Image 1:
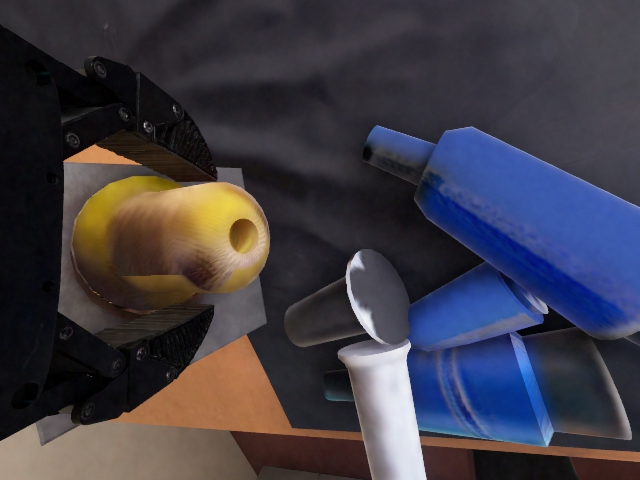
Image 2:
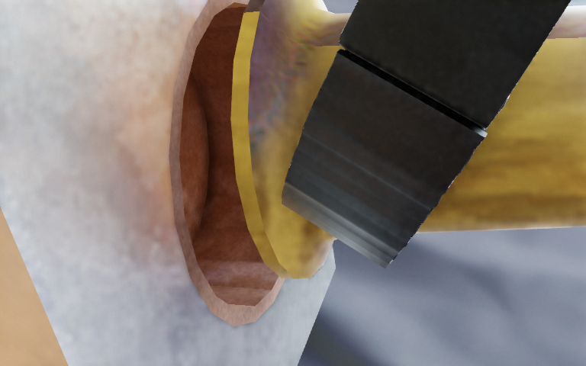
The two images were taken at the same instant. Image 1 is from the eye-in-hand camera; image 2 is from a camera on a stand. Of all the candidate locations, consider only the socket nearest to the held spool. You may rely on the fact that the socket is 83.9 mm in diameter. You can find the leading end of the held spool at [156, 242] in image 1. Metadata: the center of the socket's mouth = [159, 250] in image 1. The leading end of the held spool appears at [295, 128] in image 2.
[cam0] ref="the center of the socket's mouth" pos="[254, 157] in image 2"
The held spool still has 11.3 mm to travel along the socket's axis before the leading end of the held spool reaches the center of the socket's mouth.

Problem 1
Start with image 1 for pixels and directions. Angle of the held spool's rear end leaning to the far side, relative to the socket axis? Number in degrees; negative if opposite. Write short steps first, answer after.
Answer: If it were straight, the held spool would be seen about 23° from end-on
It's seen about 22° from end-on
Its rear end leans 23 - 22 = 1° to the near side, so its leading end points to the far side
Answer: -1
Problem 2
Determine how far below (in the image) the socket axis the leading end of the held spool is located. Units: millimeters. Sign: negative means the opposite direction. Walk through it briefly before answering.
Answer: Leading end at [156, 242], socket at [159, 250]
Gap along the axis ≈ 11.3 mm
Pushed straight in, it lands at [148, 243]
Its miss has a component of 7.7 px toward the top of the picture
Scale that way ≈ 1.49 px/mm
Offset = 7.7 / 1.49 = 5.2 mm
Answer: -5.2
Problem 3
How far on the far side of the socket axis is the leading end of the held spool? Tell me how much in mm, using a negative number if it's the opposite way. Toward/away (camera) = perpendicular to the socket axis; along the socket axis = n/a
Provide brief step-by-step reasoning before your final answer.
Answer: Image 1: leading end at [156, 242], socket at [159, 250]
Image 2: leading end at [295, 128], socket at [254, 157]
Let g be the gap along the axis, d the offset away from image 1's camera, and s the offset downward in image 1
s ≈ -5.2 mm
In image 1 it looks -1.8 mm out along the axis: 0.4 g + 0.91 d + 0.03 s = -1.8
In image 2 it looks 11.4 mm out along the axis: 0.92 g + 0.13 d - 0.36 s = 11.4
Solving: g = 11.3 mm, d = -6.8 mm
Answer: -6.8
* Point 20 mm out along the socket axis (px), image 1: [174, 249]
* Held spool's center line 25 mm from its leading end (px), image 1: [174, 241]
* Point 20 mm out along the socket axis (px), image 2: [322, 157]
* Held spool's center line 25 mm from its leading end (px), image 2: [383, 124]
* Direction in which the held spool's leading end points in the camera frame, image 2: [-0.94, 0.01, 0.34]
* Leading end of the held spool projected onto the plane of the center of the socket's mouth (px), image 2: [257, 128]
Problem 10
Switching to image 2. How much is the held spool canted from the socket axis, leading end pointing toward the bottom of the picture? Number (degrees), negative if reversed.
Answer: +1
